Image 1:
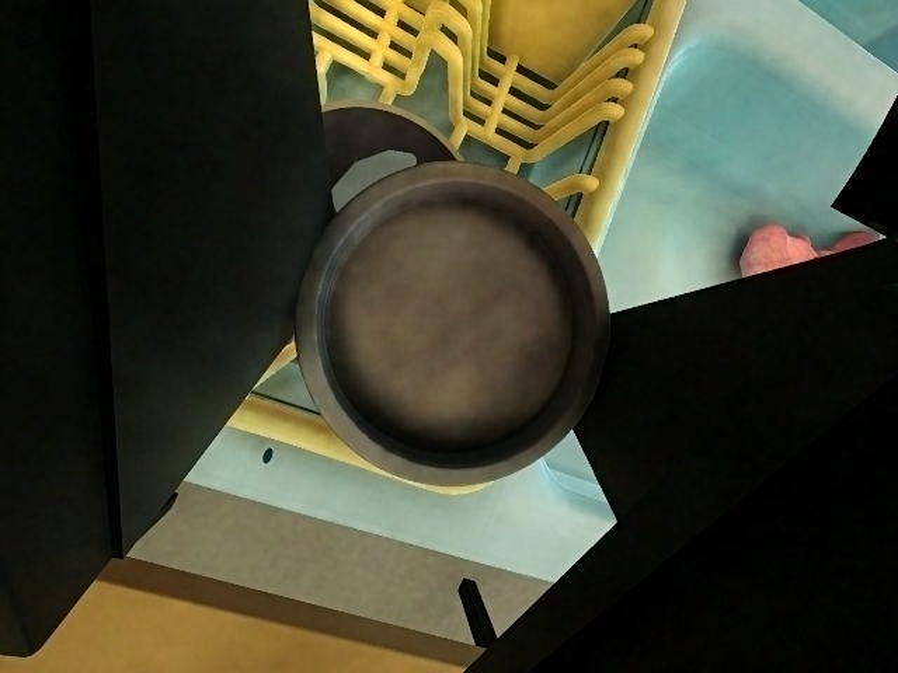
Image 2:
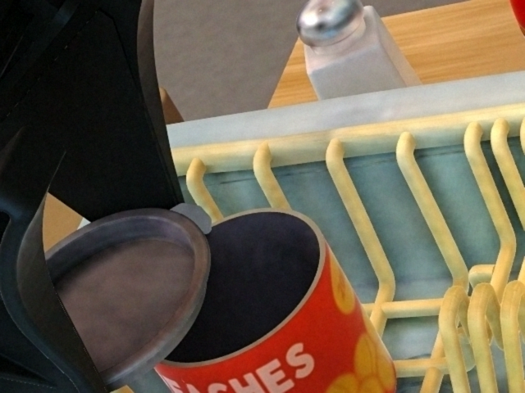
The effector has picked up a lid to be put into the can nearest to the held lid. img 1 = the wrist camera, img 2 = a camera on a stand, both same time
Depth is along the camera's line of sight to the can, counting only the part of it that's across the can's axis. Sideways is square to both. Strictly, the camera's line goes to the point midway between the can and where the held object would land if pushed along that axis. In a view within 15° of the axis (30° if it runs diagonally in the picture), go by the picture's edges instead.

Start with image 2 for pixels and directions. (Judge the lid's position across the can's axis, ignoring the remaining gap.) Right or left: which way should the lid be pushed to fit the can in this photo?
It should be pushed to the right.
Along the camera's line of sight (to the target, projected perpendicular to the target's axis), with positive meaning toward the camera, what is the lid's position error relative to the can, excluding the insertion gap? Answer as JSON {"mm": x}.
{"mm": 7.7}
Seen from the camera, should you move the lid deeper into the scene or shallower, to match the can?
Deeper
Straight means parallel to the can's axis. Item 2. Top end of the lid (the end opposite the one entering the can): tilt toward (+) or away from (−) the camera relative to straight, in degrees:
2°
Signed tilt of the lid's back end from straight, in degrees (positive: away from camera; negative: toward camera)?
-2°
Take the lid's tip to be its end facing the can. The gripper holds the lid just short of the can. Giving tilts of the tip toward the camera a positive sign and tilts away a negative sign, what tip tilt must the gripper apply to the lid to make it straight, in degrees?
+2°
